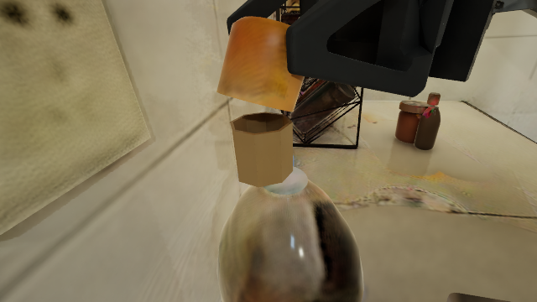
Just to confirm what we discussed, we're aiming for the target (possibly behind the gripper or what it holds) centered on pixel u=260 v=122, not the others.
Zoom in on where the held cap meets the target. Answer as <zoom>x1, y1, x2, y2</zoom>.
<zoom>170, 10, 350, 190</zoom>
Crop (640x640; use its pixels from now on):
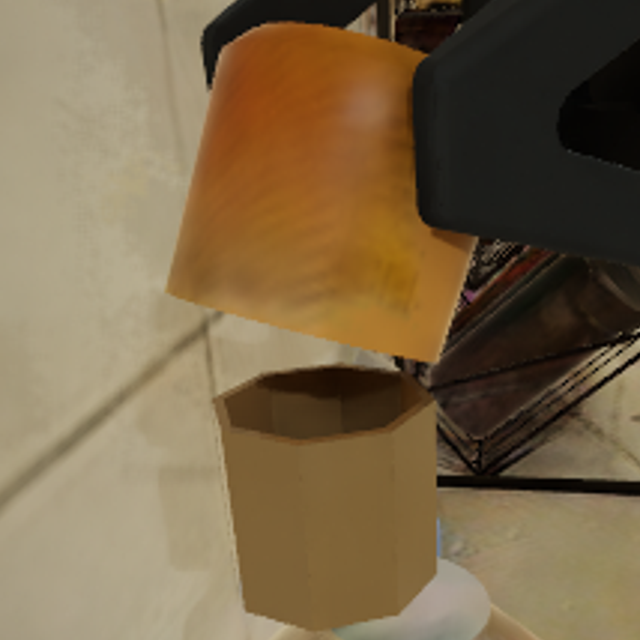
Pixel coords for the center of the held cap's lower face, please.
(303, 326)
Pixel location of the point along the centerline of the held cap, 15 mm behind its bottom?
(334, 198)
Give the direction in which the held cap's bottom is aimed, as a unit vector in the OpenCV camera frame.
[-0.25, 0.94, 0.22]
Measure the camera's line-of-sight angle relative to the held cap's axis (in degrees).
88
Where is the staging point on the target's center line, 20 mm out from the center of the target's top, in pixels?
(309, 236)
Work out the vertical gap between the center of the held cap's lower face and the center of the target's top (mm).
9.8
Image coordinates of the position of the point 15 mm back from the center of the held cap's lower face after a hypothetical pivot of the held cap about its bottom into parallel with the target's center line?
(293, 194)
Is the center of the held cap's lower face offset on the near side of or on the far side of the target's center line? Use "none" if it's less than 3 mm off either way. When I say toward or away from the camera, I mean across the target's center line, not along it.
none
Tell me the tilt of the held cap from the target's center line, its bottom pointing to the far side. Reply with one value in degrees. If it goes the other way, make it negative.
-13
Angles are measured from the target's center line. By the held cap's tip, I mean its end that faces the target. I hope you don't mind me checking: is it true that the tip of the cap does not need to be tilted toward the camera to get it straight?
Yes
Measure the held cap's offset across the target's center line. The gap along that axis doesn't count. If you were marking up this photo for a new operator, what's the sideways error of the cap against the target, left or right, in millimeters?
Left, 1.5 mm
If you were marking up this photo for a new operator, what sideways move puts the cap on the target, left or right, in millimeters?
Right, 1.5 mm
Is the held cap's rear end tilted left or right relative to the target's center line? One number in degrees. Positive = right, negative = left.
+18
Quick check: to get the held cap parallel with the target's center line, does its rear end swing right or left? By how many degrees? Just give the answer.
18° left
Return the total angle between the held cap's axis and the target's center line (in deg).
23
